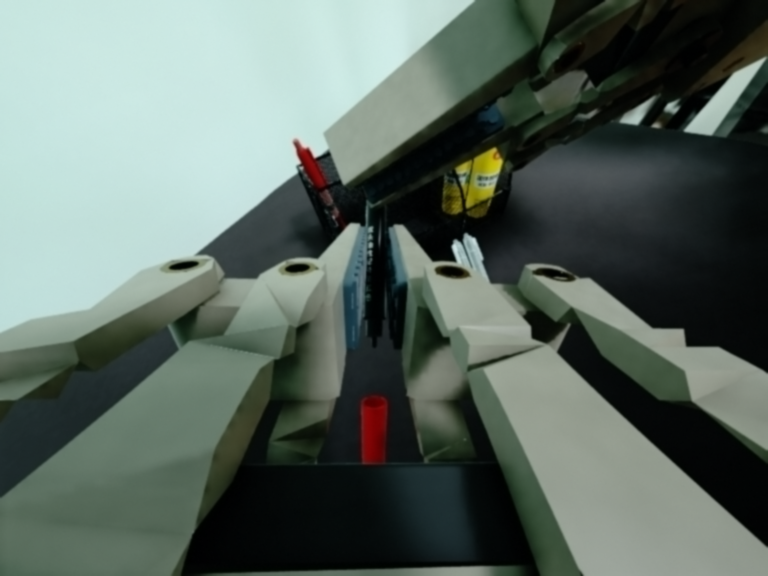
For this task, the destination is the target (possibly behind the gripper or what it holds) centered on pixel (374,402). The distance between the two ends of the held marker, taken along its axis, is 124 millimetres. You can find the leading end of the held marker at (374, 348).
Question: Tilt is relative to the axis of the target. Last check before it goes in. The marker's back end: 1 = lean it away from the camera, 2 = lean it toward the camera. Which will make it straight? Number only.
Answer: 2
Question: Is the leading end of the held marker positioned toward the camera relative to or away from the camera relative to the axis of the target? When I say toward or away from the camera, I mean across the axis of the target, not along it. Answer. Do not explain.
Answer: Away
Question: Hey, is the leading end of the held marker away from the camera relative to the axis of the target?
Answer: Yes
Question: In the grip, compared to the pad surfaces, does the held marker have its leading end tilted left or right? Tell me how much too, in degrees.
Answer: 0°
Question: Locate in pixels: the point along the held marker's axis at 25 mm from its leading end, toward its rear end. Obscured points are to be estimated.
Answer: (375, 287)
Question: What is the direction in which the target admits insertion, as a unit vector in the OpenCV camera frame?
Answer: [-0.01, 1.00, 0.01]
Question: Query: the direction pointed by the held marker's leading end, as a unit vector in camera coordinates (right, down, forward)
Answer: [0.00, 0.93, -0.36]
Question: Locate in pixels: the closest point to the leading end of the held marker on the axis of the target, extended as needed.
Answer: (375, 349)
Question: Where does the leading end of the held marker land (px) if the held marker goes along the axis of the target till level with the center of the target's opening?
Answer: (373, 399)
